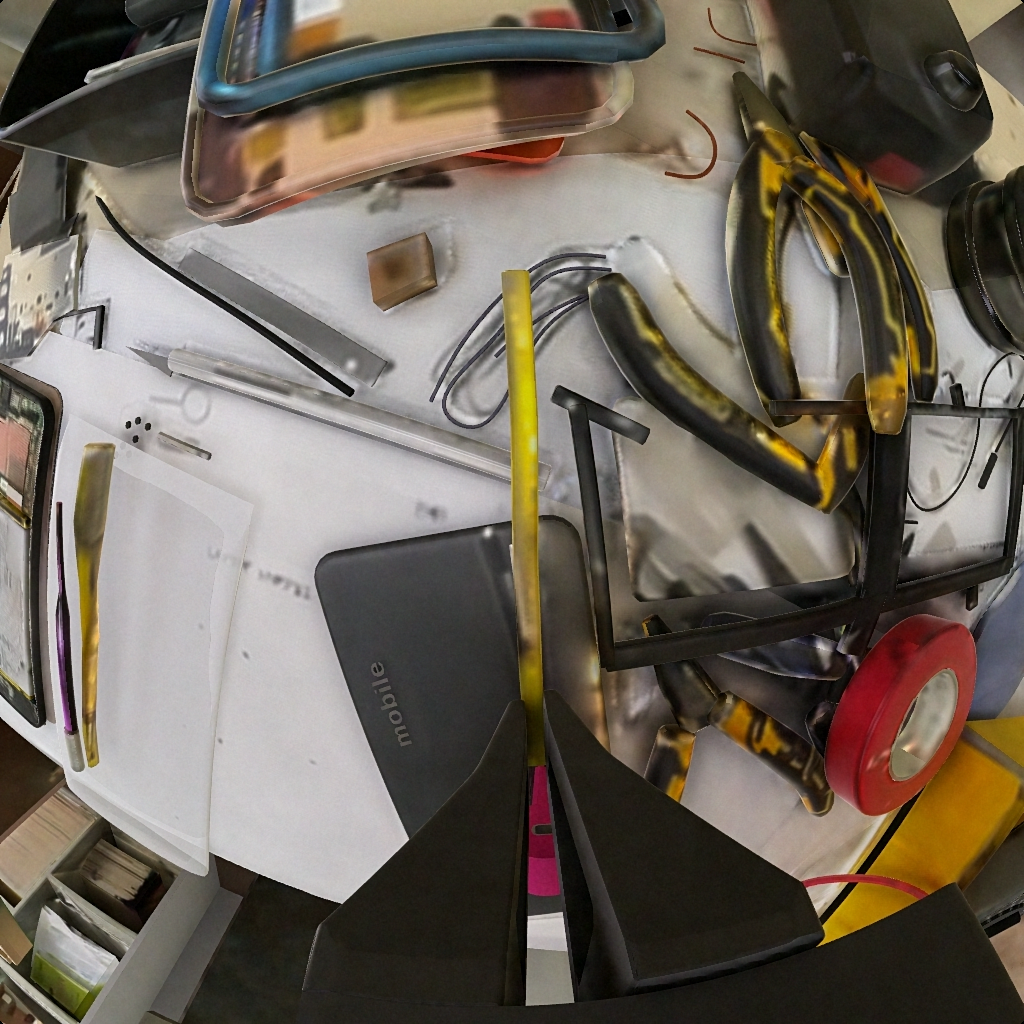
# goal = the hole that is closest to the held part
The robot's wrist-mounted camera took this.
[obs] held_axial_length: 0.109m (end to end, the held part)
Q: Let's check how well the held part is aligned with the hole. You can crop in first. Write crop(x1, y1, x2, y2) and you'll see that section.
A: crop(420, 660, 660, 900)
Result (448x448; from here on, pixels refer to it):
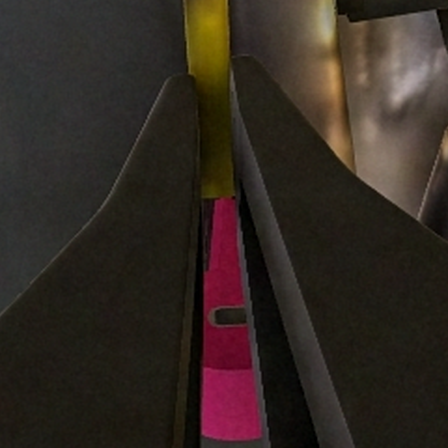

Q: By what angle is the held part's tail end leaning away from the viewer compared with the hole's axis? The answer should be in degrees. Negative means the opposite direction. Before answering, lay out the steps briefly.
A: Leading end at (217, 193)
20 mm back along its center line: (213, 77)
If it were straight, that would be at (209, 68)
The difference has a component of 8.4 px toward the viewer
At about 4.21 px/mm, that's 8.4 / 4.21 = 2.0 mm
Its tail end leans asin(2.0 / 20) = 6° that way, so its leading end points away from the viewer
Answer: -6

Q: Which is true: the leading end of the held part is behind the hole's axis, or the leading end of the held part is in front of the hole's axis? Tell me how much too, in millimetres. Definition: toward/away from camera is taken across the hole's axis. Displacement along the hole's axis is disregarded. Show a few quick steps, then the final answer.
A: Leading end at (217, 193), hole at (235, 315)
Gap along the axis ≈ 23.8 mm
Pushed straight in, it lands at (224, 314)
Its miss has a component of 2.4 px away from the viewer
Scale that way ≈ 4.7 px/mm
Offset = 2.4 / 4.7 = 0.5 mm
Answer: Behind, 0.5 mm
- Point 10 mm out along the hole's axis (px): (232, 268)
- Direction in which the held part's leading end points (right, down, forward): [0.05, 0.96, 0.27]
